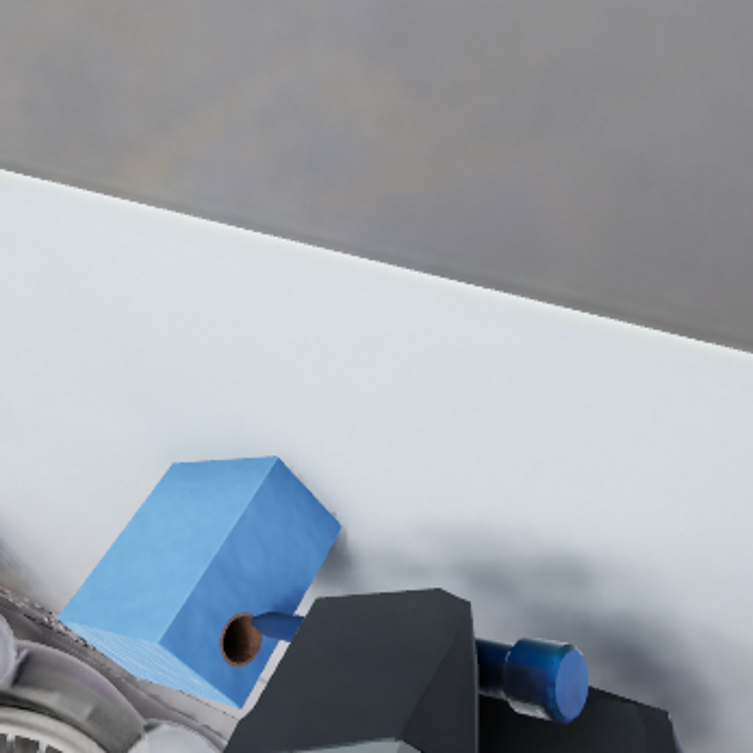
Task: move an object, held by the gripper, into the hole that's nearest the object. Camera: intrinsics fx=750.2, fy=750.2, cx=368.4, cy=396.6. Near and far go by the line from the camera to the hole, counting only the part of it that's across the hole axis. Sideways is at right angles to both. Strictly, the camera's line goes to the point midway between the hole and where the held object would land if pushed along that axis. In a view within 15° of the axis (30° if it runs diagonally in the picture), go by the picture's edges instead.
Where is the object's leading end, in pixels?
[254, 621]

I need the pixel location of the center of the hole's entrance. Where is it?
[241, 639]

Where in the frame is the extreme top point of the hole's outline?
[246, 616]

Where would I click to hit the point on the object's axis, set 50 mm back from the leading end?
[525, 674]

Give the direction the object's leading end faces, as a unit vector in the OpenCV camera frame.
[-0.72, 0.08, 0.69]

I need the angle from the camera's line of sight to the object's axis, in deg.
39 degrees

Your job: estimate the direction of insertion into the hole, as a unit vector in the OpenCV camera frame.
[-0.72, 0.10, 0.69]

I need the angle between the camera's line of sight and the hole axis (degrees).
38 degrees

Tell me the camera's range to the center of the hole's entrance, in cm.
12.6 cm

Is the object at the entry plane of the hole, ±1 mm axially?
yes

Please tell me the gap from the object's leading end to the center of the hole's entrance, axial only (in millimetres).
0 mm

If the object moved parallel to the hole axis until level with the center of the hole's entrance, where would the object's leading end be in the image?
[253, 620]

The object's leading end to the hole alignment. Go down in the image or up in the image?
down

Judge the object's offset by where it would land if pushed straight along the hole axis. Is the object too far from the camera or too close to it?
Too far from the camera, by 2 mm.

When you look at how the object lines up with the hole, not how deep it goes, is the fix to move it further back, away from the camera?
No

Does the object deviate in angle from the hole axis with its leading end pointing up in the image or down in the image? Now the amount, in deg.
up, 1 degree

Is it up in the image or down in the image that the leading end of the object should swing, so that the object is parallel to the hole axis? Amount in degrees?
down, 1 degree
